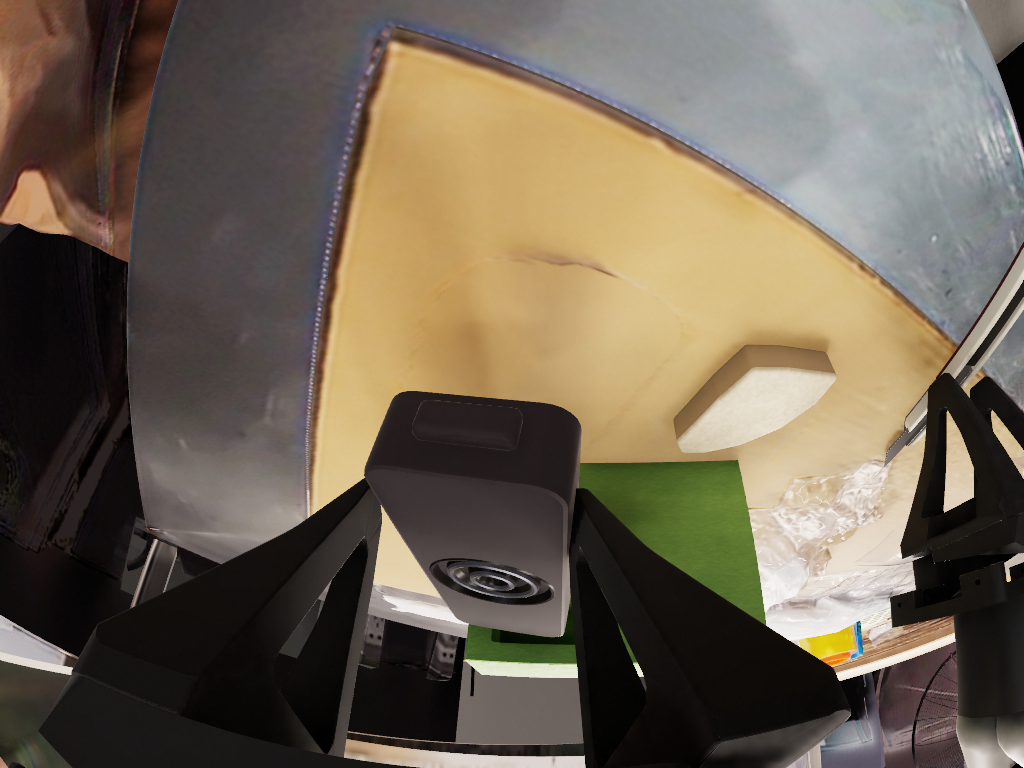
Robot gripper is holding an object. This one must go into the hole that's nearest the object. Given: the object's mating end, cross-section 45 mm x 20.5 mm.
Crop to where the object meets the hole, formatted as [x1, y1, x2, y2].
[360, 370, 700, 710]
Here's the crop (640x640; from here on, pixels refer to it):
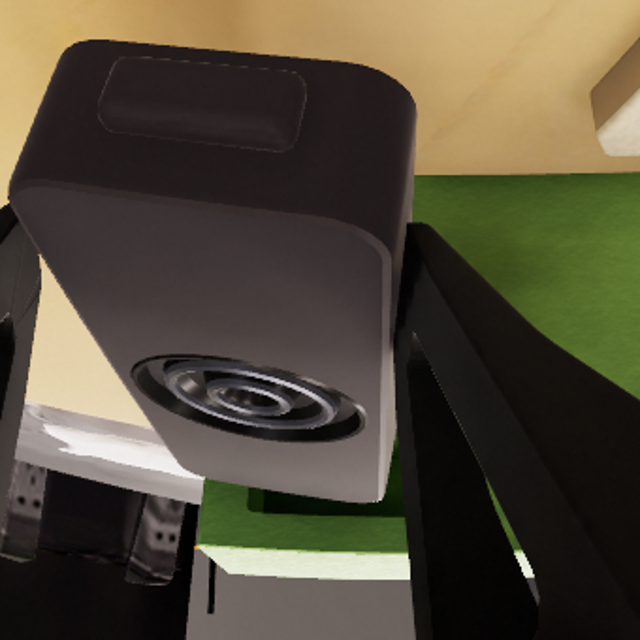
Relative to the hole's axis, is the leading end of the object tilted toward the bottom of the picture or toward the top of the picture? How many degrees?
Down, 1°
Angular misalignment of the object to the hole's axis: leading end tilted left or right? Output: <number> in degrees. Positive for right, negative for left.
+1
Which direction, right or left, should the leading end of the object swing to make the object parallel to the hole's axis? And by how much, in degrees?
Left, 1°
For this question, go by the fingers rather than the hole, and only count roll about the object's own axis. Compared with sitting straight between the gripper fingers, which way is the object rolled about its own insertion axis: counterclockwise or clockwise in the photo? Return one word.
clockwise
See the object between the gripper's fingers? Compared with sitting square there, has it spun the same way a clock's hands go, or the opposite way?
It has spun the same way as a clock's hands, by 10°.
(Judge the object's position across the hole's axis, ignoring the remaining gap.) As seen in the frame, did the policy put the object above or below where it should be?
Above
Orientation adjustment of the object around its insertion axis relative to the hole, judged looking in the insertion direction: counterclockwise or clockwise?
counterclockwise
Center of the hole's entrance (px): [352, 469]
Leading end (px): [290, 451]
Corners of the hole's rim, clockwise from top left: [252, 421], [455, 424], [455, 516], [245, 512]
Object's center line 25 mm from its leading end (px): [280, 419]
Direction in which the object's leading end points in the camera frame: [0.09, 0.66, 0.74]
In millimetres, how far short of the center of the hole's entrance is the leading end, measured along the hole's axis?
Can't tell exactly from nearly end-on: roughly 0 to 8 mm. A side view would settle it.
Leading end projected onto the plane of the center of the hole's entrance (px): [292, 455]
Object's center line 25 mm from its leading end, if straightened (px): [282, 421]
